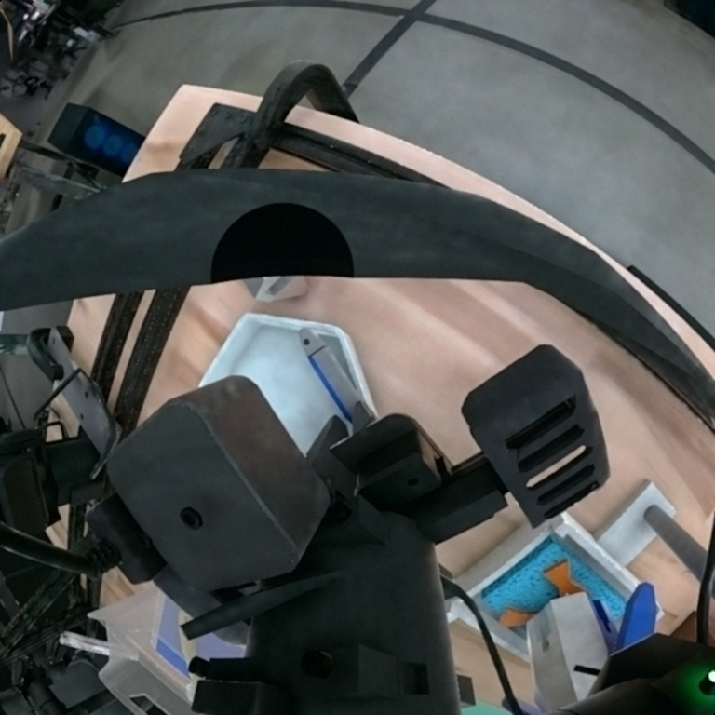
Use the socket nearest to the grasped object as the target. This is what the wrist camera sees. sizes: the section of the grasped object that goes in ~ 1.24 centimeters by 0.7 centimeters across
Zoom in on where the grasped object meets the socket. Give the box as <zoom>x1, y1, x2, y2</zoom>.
<zoom>220, 220, 420, 420</zoom>
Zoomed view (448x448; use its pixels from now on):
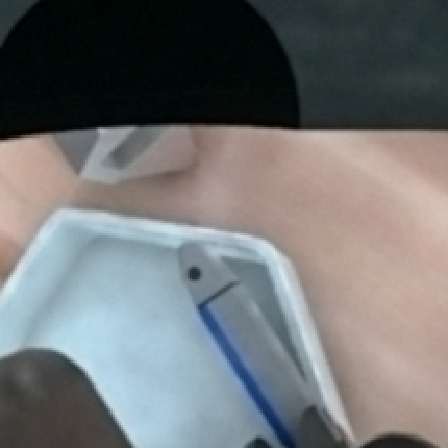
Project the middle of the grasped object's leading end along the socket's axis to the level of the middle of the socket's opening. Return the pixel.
[127, 159]
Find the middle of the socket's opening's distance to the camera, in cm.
20.0 cm
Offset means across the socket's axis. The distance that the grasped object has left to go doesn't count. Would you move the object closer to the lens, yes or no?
Yes
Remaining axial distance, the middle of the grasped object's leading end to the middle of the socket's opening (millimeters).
28.1 mm
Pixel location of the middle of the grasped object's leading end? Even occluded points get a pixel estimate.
[185, 244]
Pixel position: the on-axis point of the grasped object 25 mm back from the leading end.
[239, 328]
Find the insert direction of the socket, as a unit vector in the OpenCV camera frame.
[-0.58, -0.80, 0.15]
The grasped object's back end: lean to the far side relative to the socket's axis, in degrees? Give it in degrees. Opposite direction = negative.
7
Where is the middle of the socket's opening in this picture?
[135, 144]
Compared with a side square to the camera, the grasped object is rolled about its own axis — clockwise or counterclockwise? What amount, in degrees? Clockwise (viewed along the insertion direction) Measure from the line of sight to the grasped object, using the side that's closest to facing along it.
counterclockwise, 18°
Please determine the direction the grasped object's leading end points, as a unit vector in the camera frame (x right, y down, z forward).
[-0.54, -0.84, 0.04]
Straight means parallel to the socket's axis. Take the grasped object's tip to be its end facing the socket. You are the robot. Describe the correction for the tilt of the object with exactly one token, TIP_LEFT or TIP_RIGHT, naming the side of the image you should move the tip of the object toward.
TIP_LEFT
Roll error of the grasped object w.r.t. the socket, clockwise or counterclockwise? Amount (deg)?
clockwise, 2°
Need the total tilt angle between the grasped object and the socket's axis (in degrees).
7°
